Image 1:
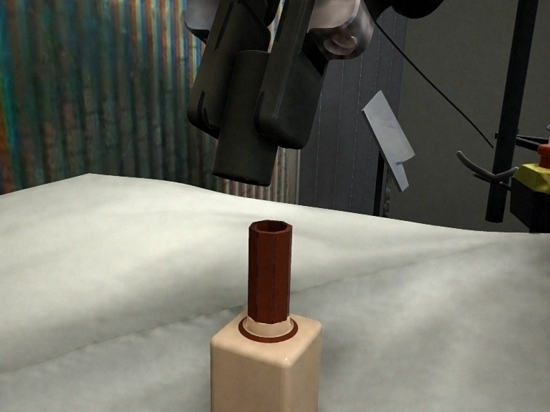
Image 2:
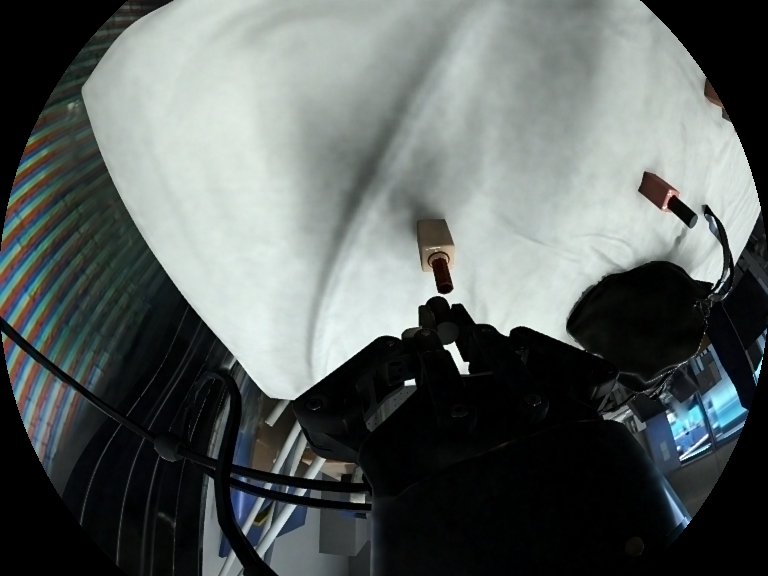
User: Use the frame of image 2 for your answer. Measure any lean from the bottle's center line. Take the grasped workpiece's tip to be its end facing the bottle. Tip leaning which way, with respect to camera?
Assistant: Away from the camera.

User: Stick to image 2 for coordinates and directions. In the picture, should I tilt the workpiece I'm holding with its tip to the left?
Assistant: No

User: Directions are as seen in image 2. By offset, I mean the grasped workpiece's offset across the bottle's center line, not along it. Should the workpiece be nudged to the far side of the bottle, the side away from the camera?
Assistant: No

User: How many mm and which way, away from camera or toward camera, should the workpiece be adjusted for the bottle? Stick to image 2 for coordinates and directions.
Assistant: 2 mm toward the camera.

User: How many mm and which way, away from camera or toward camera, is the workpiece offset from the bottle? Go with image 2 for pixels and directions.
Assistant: 2 mm away from the camera.

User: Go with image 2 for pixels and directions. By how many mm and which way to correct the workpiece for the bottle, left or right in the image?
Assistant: 9 mm right

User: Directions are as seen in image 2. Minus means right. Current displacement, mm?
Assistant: 9 mm
